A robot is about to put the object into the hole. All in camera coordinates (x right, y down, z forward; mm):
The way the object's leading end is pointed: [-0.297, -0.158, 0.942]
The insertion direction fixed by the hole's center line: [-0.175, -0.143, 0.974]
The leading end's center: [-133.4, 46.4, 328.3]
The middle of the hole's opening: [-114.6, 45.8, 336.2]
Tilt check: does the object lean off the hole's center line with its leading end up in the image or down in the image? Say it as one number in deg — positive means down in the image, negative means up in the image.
-1.1

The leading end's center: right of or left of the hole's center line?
left

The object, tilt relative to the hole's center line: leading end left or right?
left
